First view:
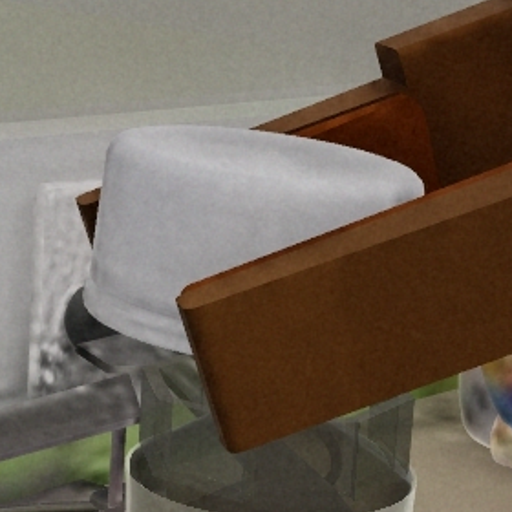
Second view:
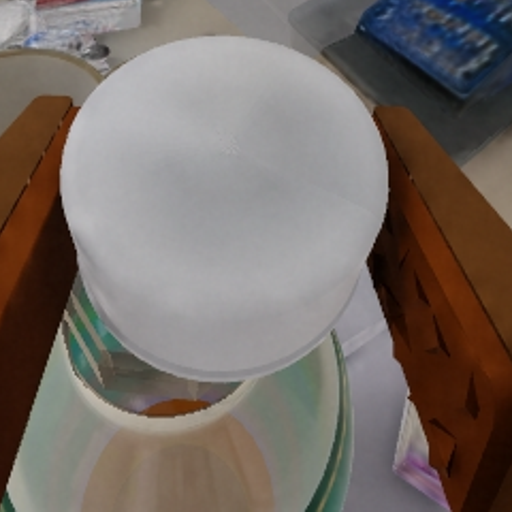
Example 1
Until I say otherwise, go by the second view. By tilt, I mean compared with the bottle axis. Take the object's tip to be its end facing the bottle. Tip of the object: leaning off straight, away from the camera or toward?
Away

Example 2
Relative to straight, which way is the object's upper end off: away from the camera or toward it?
Its upper end is off toward the camera.

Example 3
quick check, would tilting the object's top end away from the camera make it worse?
no

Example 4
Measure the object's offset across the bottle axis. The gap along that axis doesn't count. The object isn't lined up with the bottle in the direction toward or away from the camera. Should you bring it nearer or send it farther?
Nearer

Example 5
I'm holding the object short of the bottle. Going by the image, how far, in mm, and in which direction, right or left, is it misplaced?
5.7 mm, right

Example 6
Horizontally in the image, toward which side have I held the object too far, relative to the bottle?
The right.

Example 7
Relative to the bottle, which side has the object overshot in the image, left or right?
Right
